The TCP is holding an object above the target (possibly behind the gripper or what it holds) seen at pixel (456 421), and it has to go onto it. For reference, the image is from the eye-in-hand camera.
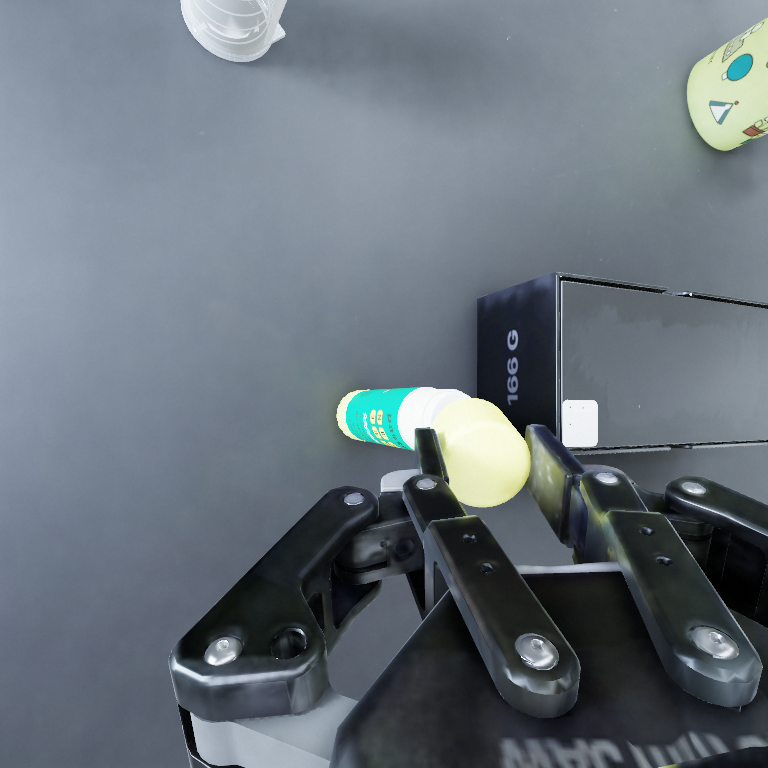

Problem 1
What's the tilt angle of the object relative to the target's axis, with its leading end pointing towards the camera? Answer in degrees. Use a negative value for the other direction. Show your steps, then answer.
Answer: Leading end at [469, 436]
20 mm back along its center line: [479, 456]
If it were straight, that would be at [502, 440]
The difference has a component of 16.8 px towards the camera
At about 2.4 px/mm, that's 16.8 / 2.4 = 7.0 mm
Its tail end leans asin(7.0 / 20) = 20° that way, so its leading end points away from the camera
=> -20

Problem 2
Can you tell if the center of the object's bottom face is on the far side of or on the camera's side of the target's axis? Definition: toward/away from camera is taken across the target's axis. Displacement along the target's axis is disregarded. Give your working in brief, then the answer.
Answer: Leading end at [469, 436], target at [456, 421]
Gap along the axis ≈ 11.6 mm
Pushed straight on, it lands at [453, 434]
Its miss has a component of 2.1 px towards the camera
Scale that way ≈ 2.11 px/mm
Offset = 2.1 / 2.11 = 1.0 mm
=> camera's side

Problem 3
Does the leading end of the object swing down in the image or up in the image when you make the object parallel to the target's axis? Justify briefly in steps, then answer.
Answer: Leading end at [469, 436]
20 mm back along its center line: [479, 456]
If it were straight, that would be at [502, 440]
The difference has a component of 17.6 px down in the image
At about 2.92 px/mm, that's 17.6 / 2.92 = 6.0 mm
Its tail end leans asin(6.0 / 20) = 17° that way, so its leading end points up in the image
=> down

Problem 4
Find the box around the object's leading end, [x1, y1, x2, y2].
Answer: [429, 398, 509, 473]

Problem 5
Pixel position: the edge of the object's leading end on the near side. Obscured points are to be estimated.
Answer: [430, 428]

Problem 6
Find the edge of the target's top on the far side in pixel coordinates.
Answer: [482, 424]

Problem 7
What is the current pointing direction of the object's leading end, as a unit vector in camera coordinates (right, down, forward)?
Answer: [-0.01, -0.23, 0.97]

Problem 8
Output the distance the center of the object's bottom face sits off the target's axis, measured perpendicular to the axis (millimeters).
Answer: 5.5 mm
